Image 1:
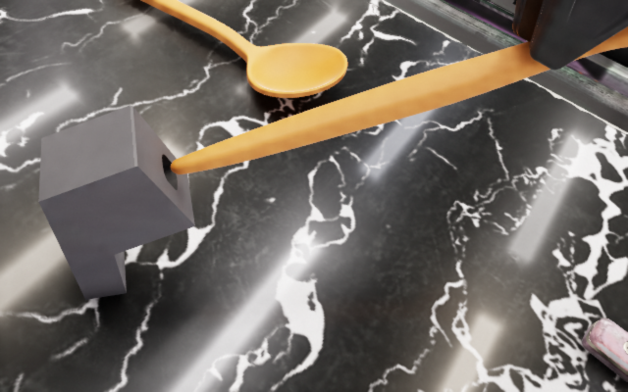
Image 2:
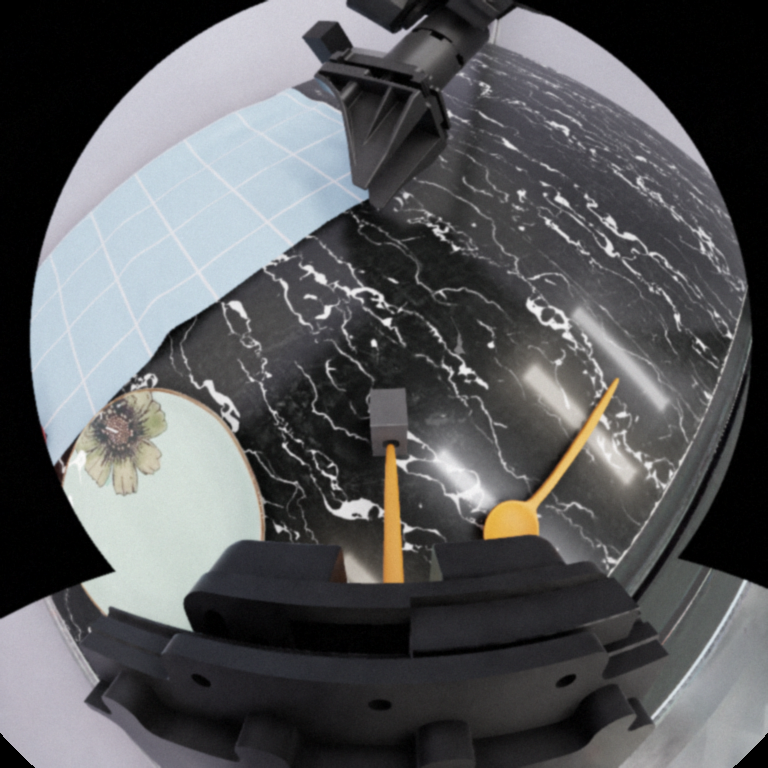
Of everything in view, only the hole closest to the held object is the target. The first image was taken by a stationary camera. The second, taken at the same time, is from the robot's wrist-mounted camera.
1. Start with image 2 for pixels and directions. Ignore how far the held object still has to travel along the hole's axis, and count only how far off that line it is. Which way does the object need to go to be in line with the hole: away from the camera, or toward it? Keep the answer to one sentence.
It needs to go away from the camera.

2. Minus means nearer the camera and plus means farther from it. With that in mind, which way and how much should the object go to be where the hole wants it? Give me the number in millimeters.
+2 mm

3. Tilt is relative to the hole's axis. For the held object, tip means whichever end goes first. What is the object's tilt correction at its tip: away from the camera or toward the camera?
The tip needs 3.4° away from the camera.
